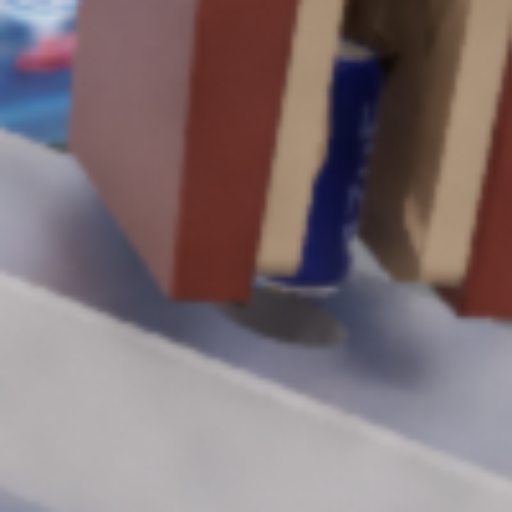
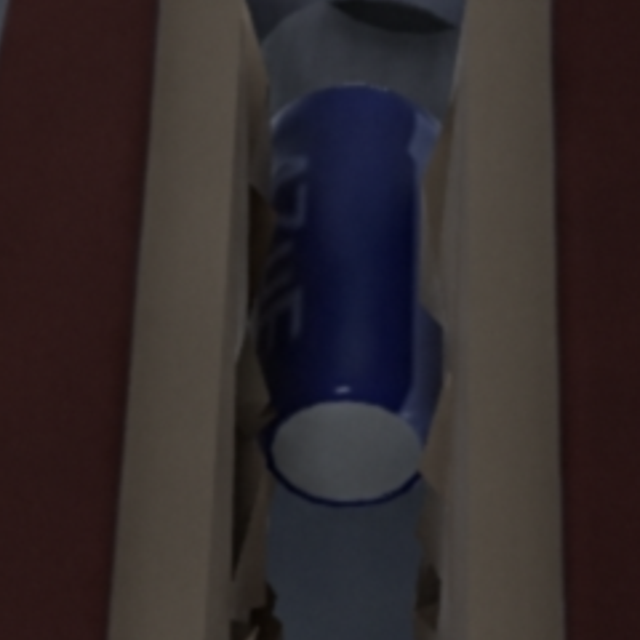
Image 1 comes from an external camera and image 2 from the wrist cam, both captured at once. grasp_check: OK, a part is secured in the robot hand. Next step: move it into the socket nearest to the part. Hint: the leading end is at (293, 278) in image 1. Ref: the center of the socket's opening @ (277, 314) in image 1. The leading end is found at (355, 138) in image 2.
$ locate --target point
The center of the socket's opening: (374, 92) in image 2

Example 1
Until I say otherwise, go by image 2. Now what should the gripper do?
Tilt the part's rear end 8° left and 3° closer to the camera, pivoting on its leading end. Then guide it straight in.
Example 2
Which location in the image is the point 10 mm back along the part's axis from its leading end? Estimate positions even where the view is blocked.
(347, 423)
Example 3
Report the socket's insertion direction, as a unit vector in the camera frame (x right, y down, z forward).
[0.16, -0.62, 0.77]
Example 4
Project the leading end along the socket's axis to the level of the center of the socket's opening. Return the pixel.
(365, 93)
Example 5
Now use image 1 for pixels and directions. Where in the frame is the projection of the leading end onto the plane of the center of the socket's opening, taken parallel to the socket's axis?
(282, 315)
